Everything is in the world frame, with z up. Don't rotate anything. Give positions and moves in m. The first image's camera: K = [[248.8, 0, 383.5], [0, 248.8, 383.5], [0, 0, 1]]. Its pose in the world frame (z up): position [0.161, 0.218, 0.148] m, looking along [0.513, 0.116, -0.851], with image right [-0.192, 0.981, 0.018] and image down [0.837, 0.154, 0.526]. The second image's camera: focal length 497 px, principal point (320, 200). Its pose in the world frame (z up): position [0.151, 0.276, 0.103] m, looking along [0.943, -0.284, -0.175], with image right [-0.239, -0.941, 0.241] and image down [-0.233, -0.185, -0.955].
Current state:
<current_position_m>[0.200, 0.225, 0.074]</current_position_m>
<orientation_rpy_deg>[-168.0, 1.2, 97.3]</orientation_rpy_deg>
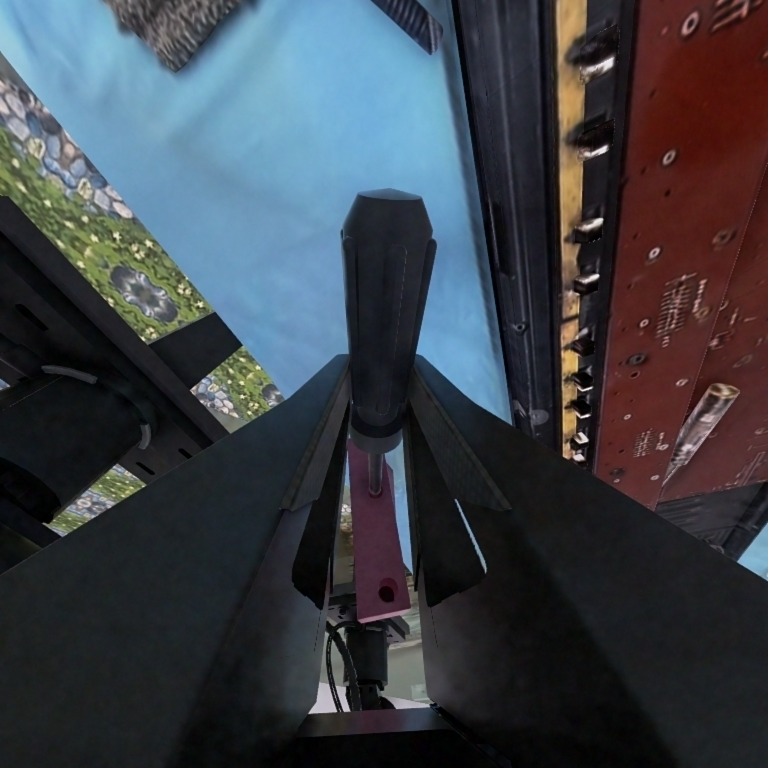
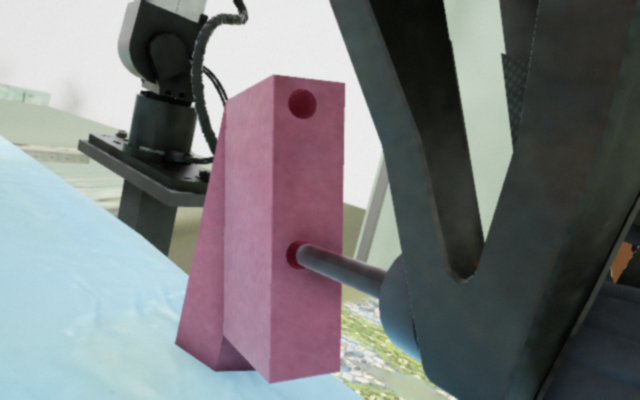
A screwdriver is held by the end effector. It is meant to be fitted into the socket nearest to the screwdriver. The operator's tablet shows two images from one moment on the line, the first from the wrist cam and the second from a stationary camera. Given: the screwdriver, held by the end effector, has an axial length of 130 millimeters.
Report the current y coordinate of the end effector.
0.225
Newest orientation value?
[-168.0, 1.2, 97.3]
